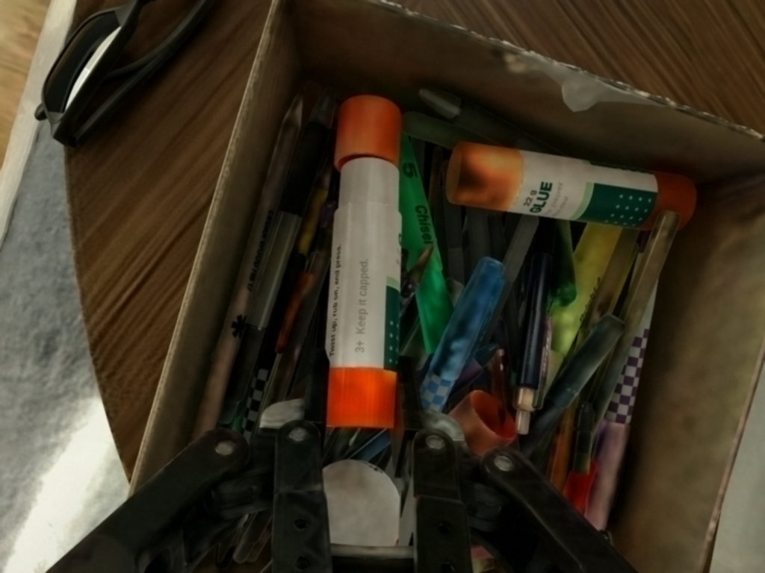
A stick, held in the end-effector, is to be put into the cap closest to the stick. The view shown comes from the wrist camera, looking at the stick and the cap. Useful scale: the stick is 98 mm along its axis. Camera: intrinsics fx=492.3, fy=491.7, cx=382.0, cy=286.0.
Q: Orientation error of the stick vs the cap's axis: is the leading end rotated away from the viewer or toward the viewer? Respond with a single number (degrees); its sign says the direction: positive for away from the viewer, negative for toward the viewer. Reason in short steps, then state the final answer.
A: If it were straight, the stick would be seen about 66° from end-on
It's seen about 60° from end-on
Its rear end leans 66 - 60 = 6° toward the viewer, so its leading end points away from the viewer
=> 6
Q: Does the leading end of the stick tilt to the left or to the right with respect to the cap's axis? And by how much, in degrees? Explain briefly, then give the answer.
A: Leading end at [370, 173]
50 mm back along its center line: [364, 292]
If it were straight, that would be at [361, 295]
The difference has a component of 3.1 px to the right
At about 2.65 px/mm, that's 3.1 / 2.65 = 1.2 mm
Its rear end leans asin(1.2 / 50) = 1° that way, so its leading end points to the left
=> Left, 1 deg
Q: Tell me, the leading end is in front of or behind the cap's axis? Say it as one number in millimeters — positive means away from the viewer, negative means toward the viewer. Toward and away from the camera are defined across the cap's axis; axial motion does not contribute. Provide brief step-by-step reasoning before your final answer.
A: Leading end at [370, 173], cap at [366, 167]
Gap along the axis ≈ 3.6 mm
Pushed straight in, it lands at [370, 165]
Its miss has a component of 2.7 px toward the viewer
Scale that way ≈ 1.04 px/mm
Offset = 2.7 / 1.04 = 2.6 mm
=> -2.6
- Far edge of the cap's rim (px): [365, 179]
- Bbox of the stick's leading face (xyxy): [340, 157, 399, 187]
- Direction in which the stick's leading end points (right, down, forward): [0.03, -0.95, 0.30]
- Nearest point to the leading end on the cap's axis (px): [365, 175]
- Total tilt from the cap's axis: 7 deg
